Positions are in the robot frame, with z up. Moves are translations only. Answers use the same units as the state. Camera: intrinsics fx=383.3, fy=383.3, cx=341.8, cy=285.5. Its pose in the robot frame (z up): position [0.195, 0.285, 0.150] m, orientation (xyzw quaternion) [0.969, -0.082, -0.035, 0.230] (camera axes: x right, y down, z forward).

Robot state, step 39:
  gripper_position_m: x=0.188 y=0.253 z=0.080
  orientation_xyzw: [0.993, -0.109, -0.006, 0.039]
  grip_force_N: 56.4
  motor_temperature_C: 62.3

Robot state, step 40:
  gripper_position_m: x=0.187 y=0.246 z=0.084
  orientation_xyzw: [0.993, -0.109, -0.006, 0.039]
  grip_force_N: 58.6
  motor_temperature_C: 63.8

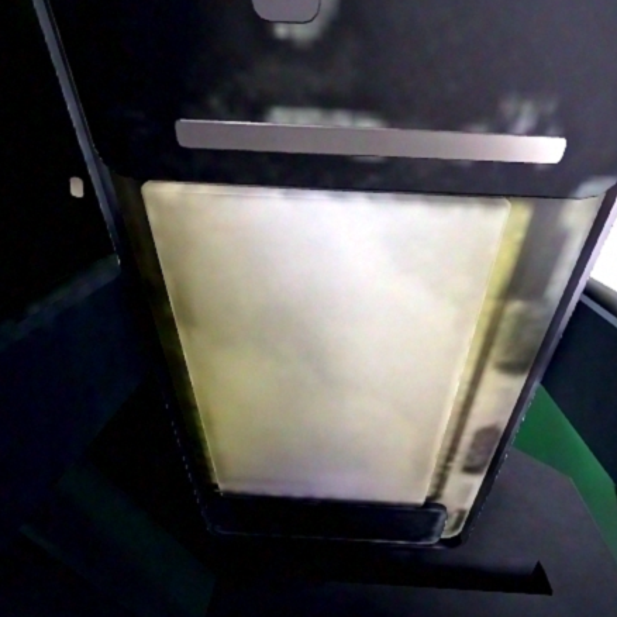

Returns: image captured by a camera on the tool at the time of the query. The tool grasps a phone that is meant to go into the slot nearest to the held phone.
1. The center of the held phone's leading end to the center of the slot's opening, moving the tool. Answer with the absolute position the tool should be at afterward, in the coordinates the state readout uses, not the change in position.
x=0.212 y=0.222 z=0.085
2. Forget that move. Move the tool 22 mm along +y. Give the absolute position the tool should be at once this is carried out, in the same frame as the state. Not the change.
x=0.187 y=0.268 z=0.084
